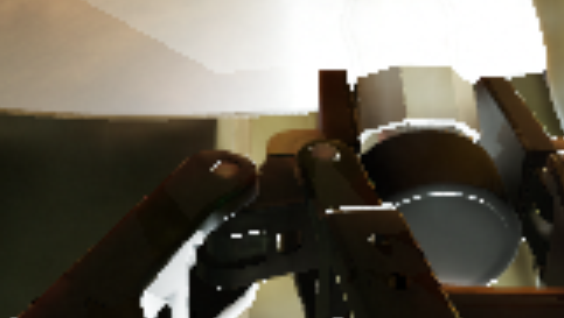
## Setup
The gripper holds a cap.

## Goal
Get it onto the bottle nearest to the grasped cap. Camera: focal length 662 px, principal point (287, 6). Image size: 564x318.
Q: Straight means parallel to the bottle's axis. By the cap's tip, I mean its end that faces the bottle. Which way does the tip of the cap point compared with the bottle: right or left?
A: Left
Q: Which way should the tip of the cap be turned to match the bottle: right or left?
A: Right
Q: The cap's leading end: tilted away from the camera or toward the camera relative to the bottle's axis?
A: Away
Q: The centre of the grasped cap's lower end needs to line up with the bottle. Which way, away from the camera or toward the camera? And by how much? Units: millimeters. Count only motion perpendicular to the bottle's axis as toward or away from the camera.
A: Hard to tell from this view: probably between 8 mm toward and 2 mm away. I'd look again from closer, or from another side.
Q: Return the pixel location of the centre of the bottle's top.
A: (415, 145)
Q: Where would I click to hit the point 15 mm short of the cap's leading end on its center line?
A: (432, 241)
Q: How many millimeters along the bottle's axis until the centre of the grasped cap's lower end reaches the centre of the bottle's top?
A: 10 mm
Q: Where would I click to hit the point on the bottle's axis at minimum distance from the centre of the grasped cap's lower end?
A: (420, 187)
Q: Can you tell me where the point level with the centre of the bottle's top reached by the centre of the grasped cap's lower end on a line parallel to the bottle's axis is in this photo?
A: (414, 145)
